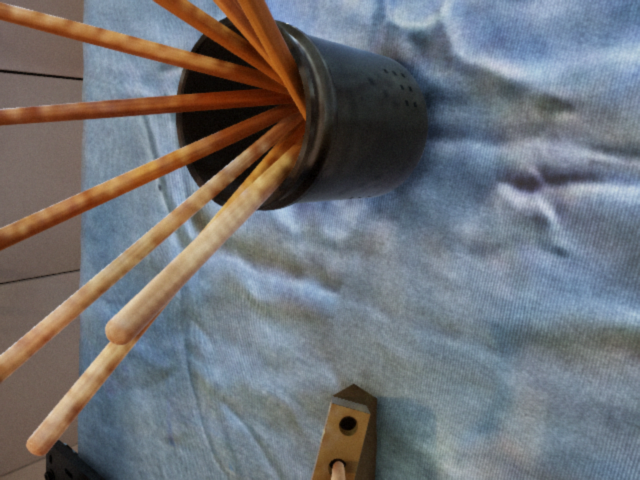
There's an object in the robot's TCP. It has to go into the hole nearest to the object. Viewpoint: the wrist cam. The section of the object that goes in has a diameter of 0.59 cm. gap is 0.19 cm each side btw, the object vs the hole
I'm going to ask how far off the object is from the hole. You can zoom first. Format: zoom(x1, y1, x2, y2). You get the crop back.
zoom(280, 380, 380, 480)
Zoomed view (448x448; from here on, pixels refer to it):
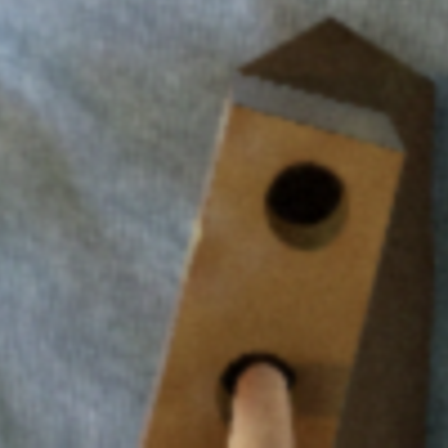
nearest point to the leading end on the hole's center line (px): (258, 399)

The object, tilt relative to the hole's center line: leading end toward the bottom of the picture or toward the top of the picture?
down

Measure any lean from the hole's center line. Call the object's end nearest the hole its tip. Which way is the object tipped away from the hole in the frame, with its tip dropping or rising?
dropping

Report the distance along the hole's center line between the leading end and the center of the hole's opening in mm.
Hard to tell from nearly end-on: roughly 0 to 10 mm. A look from the side would help.
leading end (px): (262, 389)

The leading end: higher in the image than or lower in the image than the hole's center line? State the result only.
higher
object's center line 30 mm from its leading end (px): (261, 435)
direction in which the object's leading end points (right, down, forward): [0.03, 0.24, 0.97]
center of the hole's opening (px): (258, 397)
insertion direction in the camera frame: [0.02, 0.18, 0.98]
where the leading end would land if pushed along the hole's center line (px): (262, 388)
